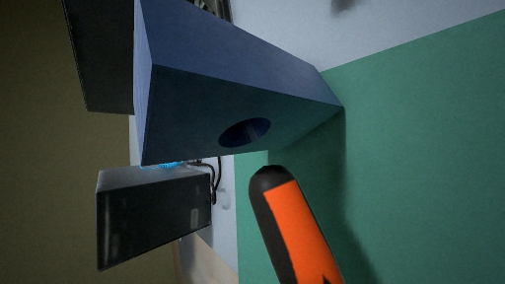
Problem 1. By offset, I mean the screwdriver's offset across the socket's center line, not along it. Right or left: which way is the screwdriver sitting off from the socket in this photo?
right
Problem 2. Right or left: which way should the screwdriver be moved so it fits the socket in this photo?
left
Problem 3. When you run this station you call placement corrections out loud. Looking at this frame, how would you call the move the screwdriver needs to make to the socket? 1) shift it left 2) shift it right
1
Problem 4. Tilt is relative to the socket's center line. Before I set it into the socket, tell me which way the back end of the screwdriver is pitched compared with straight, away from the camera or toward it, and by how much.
Away from the camera by 2.9°
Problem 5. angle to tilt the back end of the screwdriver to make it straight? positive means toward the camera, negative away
+2.9°
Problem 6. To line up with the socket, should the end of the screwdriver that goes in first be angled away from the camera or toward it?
away
